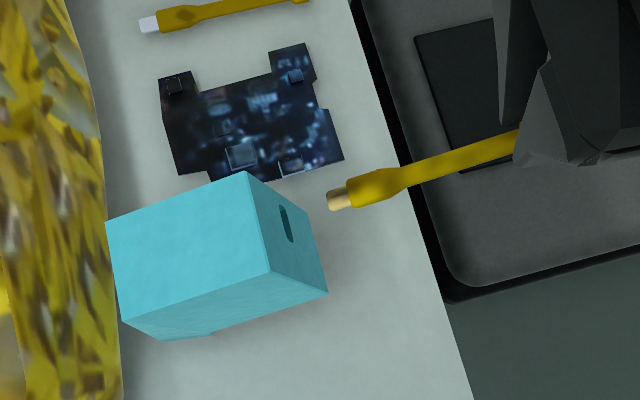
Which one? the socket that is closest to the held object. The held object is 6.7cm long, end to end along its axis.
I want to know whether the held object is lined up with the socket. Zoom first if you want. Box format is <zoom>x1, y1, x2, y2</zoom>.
<zoom>190, 100, 440, 350</zoom>
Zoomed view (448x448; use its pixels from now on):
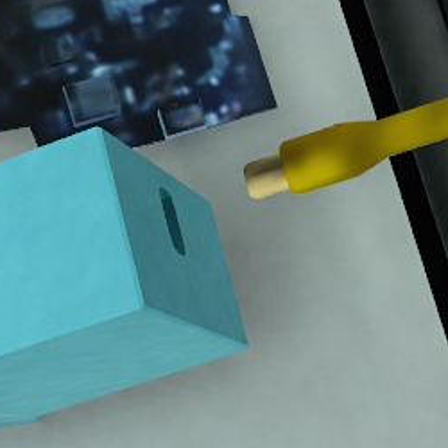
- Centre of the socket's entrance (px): (172, 220)
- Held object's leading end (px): (247, 182)
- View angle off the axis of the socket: 75°
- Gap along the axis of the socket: 12.3 mm
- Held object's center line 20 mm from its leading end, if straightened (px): (358, 143)
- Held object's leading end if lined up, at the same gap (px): (241, 196)
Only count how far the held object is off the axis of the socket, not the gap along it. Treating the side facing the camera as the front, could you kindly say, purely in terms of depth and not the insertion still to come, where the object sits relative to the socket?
Behind it
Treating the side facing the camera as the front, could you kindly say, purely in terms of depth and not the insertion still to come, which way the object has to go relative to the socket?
Toward the front
